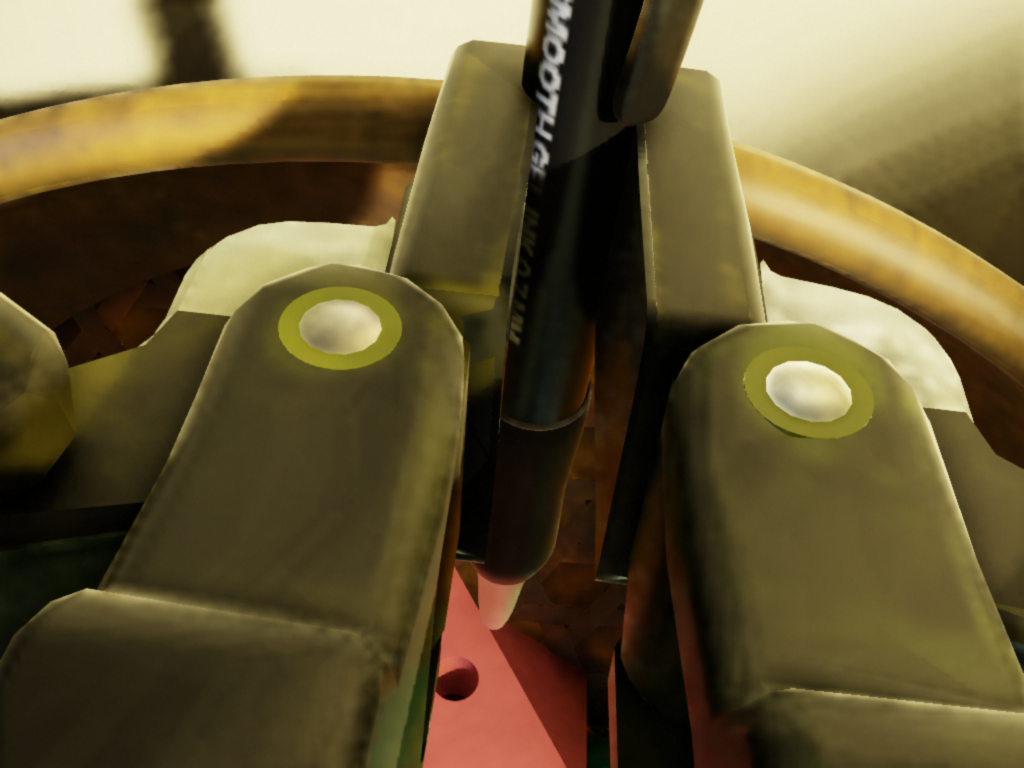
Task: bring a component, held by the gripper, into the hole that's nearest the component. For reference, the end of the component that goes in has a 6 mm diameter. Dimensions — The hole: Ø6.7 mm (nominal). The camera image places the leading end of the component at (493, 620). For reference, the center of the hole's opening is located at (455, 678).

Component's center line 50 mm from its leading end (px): (535, 381)
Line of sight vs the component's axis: 27 degrees
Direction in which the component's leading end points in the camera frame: [-0.09, 0.61, 0.79]
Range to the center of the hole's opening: 17.5 cm
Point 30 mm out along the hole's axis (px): (460, 574)
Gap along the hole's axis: 19.7 mm
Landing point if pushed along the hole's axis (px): (486, 684)
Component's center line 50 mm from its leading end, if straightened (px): (518, 379)
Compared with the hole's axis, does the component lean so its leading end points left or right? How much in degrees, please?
Left, 2 degrees
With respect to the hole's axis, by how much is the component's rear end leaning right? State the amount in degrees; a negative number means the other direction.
+2
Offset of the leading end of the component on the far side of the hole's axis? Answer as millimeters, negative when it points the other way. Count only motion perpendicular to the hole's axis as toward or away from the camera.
-0.5
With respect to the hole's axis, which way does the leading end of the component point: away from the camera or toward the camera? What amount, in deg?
0 degrees
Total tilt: 2 degrees
